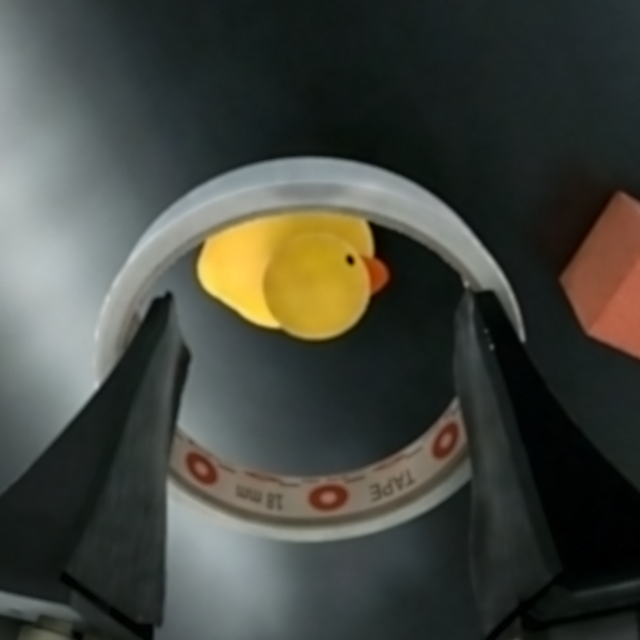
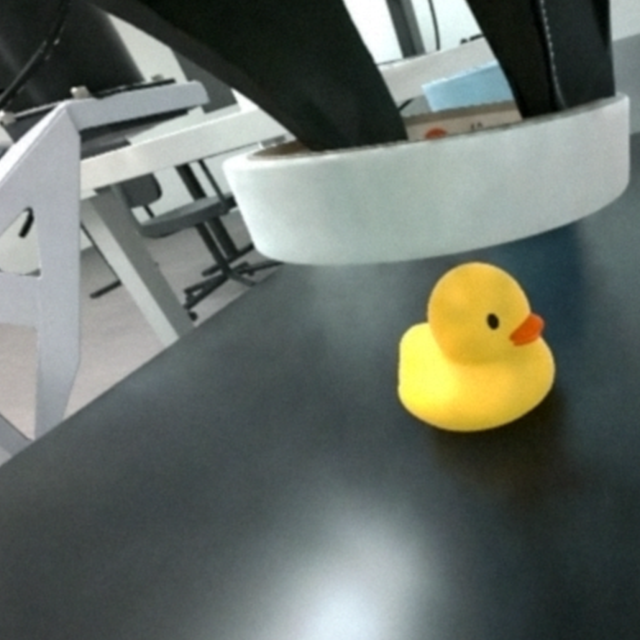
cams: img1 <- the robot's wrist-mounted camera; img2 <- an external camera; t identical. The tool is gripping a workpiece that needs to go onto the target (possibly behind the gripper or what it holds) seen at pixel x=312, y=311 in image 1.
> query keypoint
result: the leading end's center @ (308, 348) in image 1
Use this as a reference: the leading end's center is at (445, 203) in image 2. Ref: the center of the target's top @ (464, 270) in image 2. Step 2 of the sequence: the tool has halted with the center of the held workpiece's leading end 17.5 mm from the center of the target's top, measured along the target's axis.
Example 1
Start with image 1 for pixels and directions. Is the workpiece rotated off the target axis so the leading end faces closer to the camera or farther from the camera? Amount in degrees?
farther, 5°
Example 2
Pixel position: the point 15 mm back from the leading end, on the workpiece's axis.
(310, 383)
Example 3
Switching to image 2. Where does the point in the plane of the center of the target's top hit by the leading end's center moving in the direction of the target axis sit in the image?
(466, 269)
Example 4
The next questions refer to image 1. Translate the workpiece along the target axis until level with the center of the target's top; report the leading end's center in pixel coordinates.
(312, 309)
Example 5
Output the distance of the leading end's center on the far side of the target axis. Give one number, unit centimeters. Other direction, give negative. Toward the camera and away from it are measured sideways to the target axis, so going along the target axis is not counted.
-0.06
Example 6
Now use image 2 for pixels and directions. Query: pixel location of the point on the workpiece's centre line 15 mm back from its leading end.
(431, 136)
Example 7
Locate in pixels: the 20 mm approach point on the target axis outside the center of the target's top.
(440, 194)
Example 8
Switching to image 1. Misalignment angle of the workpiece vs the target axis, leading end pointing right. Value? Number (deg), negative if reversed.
-4
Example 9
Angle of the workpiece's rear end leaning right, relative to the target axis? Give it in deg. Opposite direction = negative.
4
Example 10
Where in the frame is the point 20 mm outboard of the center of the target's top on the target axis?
(308, 357)
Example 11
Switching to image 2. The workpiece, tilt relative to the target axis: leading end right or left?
left
